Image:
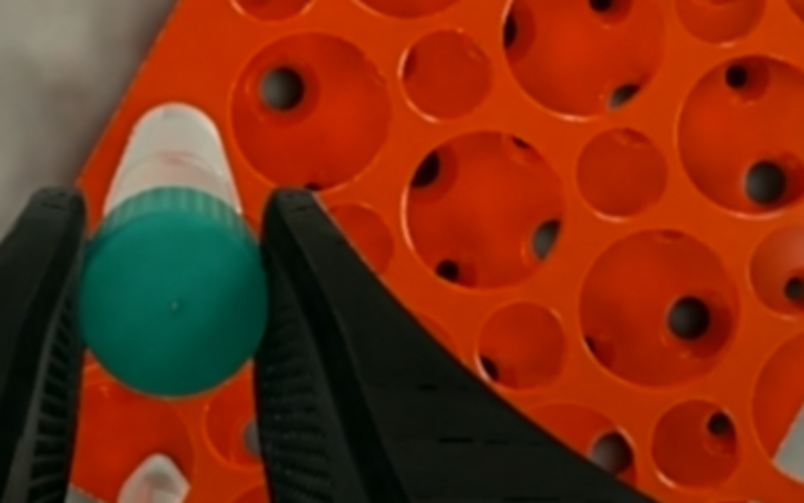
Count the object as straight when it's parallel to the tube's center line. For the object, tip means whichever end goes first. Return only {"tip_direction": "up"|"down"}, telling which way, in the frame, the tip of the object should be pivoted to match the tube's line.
{"tip_direction": "down"}

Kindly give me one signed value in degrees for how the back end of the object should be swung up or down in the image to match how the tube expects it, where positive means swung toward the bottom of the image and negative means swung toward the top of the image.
-4°

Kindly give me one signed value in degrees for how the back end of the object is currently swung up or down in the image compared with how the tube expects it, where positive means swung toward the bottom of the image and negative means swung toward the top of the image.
+4°

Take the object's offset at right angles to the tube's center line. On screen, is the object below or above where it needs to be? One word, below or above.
below
